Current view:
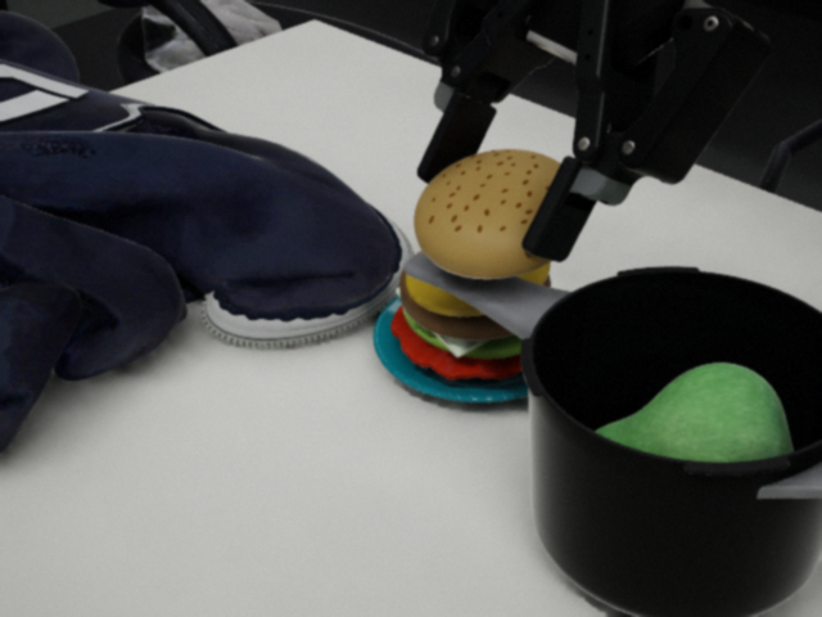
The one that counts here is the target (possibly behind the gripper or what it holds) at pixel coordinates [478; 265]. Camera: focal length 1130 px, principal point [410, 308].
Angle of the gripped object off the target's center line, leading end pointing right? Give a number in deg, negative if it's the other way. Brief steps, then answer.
Leading end at [500, 222]
20 mm back along its center line: [493, 183]
If it were straight, that would be at [501, 178]
The difference has a component of 8.1 px left
At about 2.6 px/mm, that's 8.1 / 2.6 = 3.1 mm
Its top leans asin(3.1 / 20) = 9° that way, so its leading end points right
So: 9
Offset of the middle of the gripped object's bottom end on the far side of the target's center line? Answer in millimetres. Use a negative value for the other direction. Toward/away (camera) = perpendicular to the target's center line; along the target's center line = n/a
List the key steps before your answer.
Leading end at [500, 222], target at [478, 265]
Gap along the axis ≈ 47.8 mm
Pushed straight on, it lands at [498, 320]
Its miss has a component of 55.1 px to the near side
Scale that way ≈ 1.29 px/mm
Offset = 55.1 / 1.29 = 42.7 mm
So: -42.7
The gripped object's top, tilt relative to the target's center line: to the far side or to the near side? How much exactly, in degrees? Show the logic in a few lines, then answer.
Leading end at [500, 222]
20 mm back along its center line: [493, 183]
If it were straight, that would be at [501, 178]
The difference has a component of 4.1 px to the near side
At about 1.26 px/mm, that's 4.1 / 1.26 = 3.3 mm
Its top leans asin(3.3 / 20) = 9° that way, so its leading end points to the far side
So: 9 degrees to the near side
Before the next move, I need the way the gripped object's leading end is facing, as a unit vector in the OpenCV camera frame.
[0.19, 0.70, 0.68]
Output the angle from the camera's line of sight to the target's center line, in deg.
57
